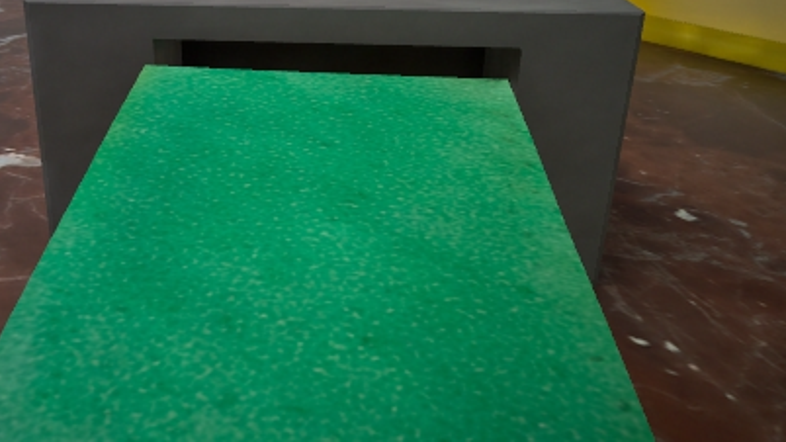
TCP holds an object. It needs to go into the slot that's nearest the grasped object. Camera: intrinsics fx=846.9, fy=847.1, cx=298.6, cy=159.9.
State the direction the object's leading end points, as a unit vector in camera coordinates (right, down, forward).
[0.05, -0.49, 0.87]

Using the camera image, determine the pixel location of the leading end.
(323, 121)

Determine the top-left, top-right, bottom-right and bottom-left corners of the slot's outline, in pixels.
(152, 38), (522, 46), (507, 168), (159, 160)

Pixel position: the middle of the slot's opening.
(334, 105)

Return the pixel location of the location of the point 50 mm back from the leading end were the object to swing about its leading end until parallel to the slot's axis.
(325, 247)

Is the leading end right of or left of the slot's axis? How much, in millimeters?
Left, 2 mm

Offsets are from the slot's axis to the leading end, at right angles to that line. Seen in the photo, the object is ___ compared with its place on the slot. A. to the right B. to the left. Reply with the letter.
B

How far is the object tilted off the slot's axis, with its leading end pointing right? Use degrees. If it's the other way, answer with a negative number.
+2

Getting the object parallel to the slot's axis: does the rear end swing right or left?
Right

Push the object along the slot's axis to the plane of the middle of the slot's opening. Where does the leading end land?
(323, 106)

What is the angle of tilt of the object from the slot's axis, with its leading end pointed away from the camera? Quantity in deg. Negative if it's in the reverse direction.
-6

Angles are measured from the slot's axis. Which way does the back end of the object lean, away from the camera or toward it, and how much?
Away from the camera, 6 degrees.

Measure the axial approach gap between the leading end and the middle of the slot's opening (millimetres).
9 mm

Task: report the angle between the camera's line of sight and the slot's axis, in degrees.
20 degrees

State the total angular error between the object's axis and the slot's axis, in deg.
6 degrees
